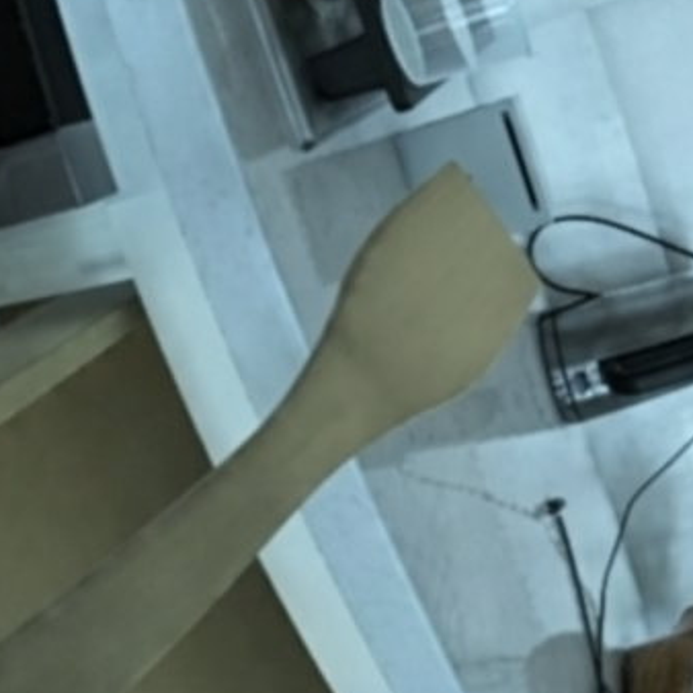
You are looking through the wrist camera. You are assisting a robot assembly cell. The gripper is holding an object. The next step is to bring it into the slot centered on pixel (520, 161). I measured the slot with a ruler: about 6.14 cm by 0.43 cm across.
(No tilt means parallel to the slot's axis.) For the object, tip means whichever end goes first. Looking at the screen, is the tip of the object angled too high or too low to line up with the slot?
Too high
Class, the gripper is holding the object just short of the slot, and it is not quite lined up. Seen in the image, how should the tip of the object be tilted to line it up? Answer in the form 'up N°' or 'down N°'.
down 15°
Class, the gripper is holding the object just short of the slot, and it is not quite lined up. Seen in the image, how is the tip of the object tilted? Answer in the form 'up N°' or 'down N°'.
up 15°
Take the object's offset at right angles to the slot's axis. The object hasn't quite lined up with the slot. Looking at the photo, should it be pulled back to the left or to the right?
It should be pulled back to the left.
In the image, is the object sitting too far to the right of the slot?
Yes
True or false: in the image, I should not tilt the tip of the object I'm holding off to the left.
False
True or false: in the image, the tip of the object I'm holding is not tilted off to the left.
True
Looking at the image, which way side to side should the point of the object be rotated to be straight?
Left
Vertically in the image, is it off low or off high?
High
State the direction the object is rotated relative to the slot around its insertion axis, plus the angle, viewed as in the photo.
counterclockwise, 16°
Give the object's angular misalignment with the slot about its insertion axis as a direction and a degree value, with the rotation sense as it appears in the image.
anticlockwise 16 deg
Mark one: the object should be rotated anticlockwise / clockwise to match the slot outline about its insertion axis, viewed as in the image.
clockwise
